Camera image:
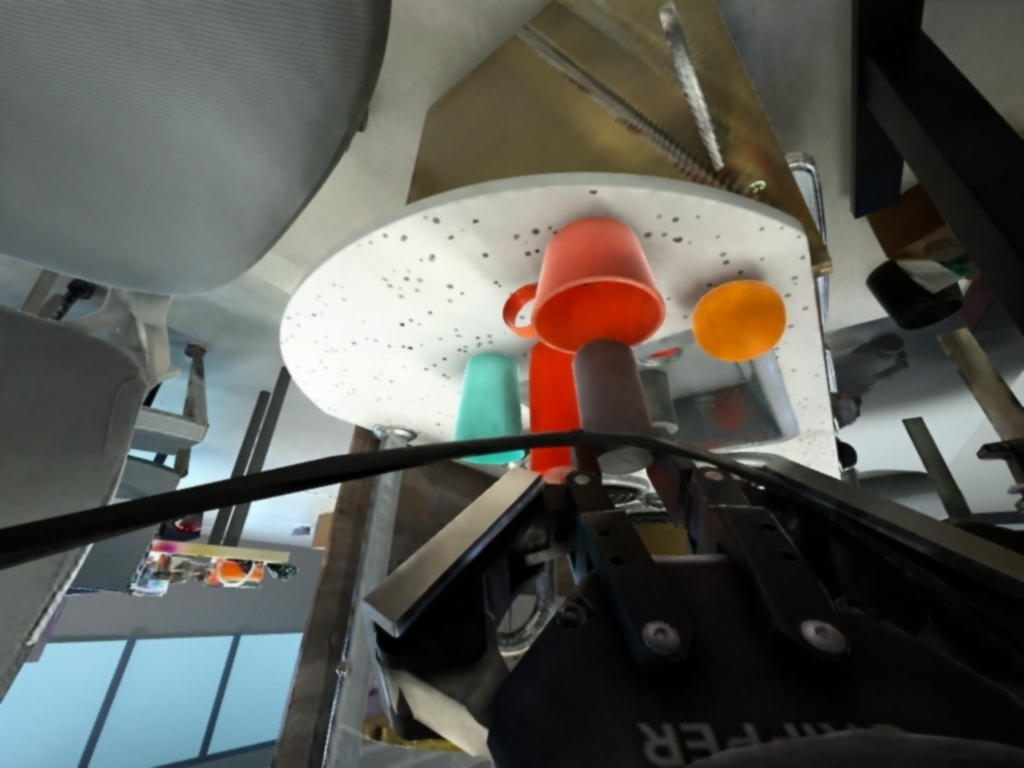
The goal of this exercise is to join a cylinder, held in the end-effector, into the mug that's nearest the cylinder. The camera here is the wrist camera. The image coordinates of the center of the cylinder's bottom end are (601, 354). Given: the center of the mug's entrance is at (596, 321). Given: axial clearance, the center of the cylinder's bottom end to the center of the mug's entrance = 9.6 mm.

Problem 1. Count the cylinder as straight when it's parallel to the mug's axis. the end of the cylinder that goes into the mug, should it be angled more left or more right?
right

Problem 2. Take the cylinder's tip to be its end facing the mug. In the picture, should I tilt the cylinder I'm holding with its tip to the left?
No

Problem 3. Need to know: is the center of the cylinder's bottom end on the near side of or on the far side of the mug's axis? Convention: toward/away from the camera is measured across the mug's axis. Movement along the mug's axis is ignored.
Far side

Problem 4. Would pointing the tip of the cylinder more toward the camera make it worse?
No

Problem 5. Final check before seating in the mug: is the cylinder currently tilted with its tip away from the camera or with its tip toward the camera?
It is tilted with its tip 9° away from the camera.

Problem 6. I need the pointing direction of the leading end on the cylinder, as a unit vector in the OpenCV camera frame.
[-0.02, -0.79, 0.61]

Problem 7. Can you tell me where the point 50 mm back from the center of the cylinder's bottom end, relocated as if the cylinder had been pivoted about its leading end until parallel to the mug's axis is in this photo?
(610, 461)

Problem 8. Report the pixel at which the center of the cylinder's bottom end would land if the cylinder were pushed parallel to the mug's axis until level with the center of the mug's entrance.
(600, 337)
